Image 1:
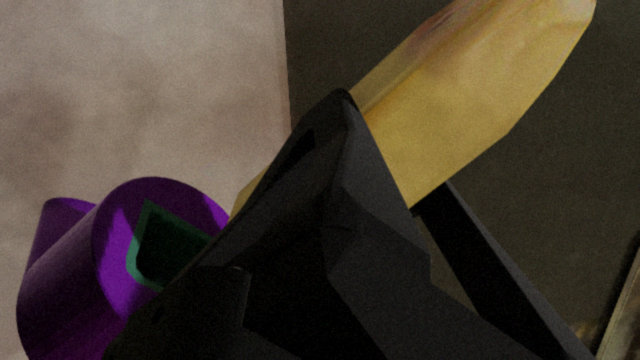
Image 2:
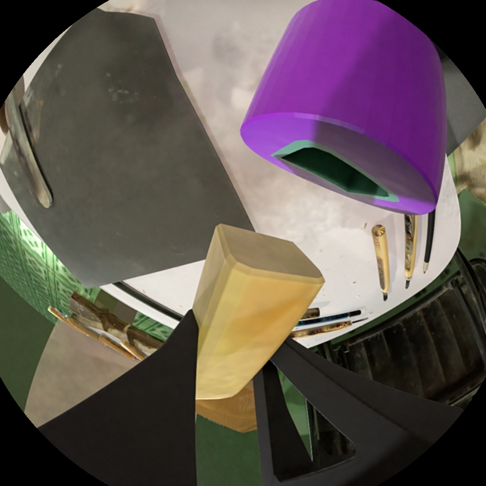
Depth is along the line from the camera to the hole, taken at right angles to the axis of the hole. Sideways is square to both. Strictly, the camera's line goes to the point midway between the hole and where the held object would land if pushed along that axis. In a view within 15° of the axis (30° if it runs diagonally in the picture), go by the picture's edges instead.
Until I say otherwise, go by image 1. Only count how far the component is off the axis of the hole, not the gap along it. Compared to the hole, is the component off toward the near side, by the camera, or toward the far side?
Toward the far side, 3.7 mm.
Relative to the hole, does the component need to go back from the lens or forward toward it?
Forward toward the lens, 3.7 mm.
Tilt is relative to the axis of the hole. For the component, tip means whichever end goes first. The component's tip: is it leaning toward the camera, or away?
toward
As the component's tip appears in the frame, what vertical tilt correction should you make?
Tip tilted up
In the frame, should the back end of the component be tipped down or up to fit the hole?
down
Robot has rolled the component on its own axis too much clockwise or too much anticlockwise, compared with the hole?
clockwise
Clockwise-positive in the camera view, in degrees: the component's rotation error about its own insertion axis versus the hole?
10°
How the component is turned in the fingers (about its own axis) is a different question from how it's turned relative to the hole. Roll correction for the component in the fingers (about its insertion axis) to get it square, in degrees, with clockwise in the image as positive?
-8°
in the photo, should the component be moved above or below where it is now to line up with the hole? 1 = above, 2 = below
1
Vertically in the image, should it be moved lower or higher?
Higher
